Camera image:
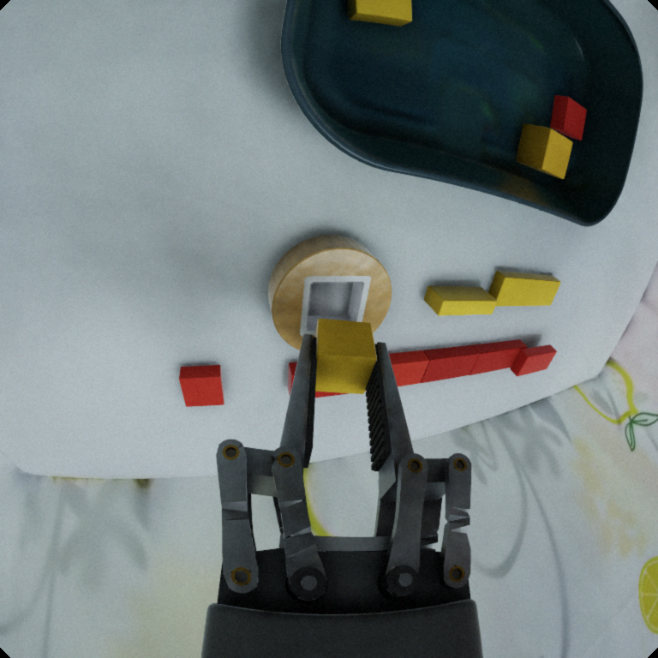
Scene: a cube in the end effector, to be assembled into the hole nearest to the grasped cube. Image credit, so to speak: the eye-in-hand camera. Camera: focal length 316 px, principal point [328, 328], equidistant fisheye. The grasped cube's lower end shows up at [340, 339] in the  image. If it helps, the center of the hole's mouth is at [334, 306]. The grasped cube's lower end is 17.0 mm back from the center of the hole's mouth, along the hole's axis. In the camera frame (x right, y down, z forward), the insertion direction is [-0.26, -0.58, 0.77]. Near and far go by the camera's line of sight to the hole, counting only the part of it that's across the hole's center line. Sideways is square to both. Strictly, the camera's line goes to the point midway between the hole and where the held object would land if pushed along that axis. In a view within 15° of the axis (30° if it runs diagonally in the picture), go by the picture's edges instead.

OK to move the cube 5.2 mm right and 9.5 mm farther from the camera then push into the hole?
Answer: No. That move goes the wrong way. Swing the cube's tail end 16 deg right, pivoting on its leading end. Move the cube 5.2 mm right and 9.5 mm closer to the camera. Then guide it straight in.
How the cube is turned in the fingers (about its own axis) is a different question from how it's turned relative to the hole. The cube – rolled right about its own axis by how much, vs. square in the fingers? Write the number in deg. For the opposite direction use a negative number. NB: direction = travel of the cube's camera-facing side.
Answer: -1
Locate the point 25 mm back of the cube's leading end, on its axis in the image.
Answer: [342, 374]
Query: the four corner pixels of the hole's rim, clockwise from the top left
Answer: [310, 282], [364, 281], [355, 328], [305, 331]
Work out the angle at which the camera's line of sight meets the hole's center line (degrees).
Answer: 36 deg
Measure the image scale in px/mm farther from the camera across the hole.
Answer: 1.4
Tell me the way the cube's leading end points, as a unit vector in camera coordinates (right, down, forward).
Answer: [-0.01, -0.68, 0.73]
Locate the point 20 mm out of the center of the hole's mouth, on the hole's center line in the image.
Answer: [345, 326]
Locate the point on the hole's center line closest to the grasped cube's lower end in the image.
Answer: [343, 323]
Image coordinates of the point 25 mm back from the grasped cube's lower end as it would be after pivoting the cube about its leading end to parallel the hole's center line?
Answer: [355, 369]
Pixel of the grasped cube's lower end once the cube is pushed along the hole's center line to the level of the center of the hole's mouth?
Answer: [332, 322]
